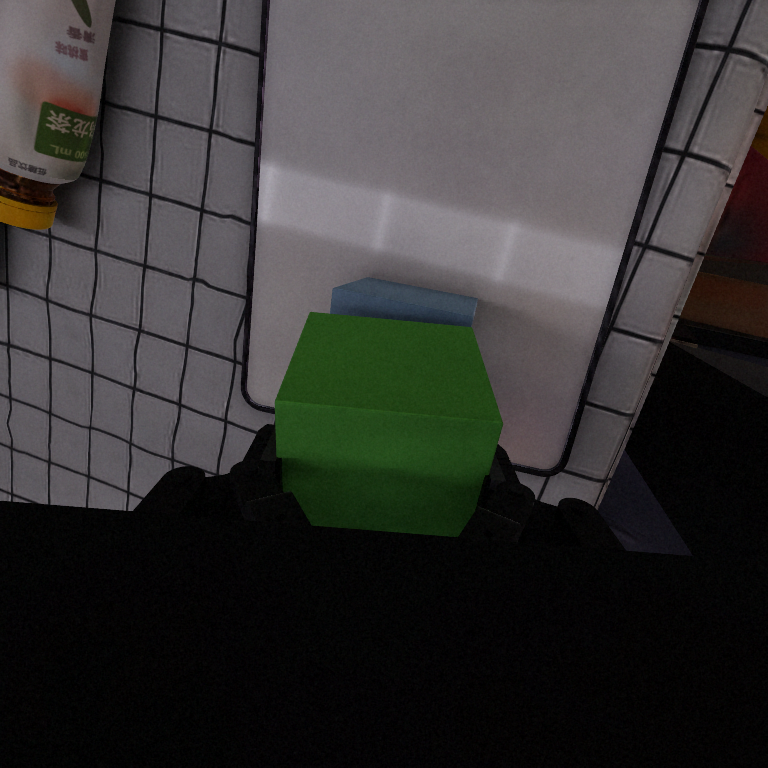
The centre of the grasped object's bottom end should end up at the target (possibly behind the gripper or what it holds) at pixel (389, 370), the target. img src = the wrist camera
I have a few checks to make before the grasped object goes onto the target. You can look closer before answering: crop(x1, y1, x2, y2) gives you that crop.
crop(260, 210, 560, 510)
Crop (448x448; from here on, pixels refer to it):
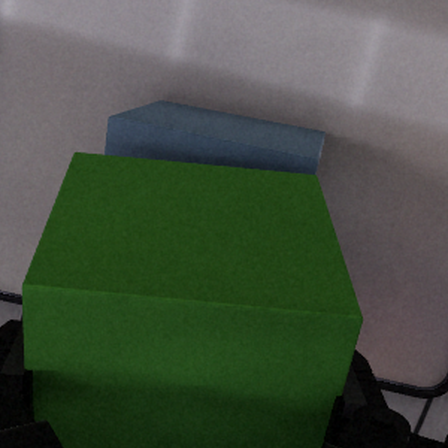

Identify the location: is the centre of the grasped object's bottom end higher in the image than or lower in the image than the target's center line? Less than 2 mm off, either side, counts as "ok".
Lower
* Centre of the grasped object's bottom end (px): (185, 263)
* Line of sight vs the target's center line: 19°

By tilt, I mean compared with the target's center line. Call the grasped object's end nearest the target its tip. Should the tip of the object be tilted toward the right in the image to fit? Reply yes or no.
yes

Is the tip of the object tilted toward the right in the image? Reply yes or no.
no

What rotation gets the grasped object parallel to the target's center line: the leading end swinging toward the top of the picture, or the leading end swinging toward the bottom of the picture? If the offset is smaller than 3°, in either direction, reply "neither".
Down

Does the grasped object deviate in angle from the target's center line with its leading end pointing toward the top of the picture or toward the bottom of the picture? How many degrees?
14° up
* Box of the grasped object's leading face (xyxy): [72, 150, 317, 358]
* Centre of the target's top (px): (193, 240)
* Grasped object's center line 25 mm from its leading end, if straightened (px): (167, 289)
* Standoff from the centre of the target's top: 1.50 cm

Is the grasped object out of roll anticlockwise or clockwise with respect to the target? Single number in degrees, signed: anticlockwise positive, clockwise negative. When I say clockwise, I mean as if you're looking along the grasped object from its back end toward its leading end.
3

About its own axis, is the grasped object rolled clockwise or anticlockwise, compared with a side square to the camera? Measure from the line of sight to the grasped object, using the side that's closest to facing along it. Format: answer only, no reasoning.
Clockwise
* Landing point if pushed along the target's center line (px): (194, 250)
